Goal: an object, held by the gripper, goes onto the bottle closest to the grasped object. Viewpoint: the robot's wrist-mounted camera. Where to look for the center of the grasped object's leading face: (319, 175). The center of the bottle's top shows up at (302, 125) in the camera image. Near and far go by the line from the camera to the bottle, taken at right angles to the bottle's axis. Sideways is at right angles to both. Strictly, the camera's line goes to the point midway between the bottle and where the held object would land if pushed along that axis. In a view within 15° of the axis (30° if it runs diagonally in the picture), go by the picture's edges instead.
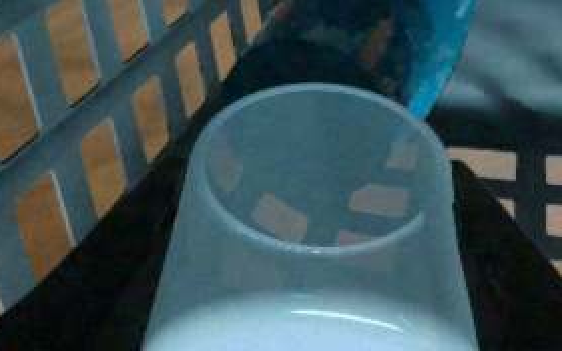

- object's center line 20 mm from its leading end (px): (312, 331)
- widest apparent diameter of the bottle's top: 184 px
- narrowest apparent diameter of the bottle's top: 145 px
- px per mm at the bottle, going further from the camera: 5.7
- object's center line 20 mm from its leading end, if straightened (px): (265, 297)
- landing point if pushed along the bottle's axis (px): (338, 134)
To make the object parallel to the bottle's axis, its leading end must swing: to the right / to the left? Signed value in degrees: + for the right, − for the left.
17
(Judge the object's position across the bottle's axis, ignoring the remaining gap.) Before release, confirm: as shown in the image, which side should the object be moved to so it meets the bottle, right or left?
Left
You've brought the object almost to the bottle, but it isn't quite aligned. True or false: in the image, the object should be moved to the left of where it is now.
True
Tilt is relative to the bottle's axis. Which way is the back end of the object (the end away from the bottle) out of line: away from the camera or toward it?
Away from the camera
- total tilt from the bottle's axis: 18°
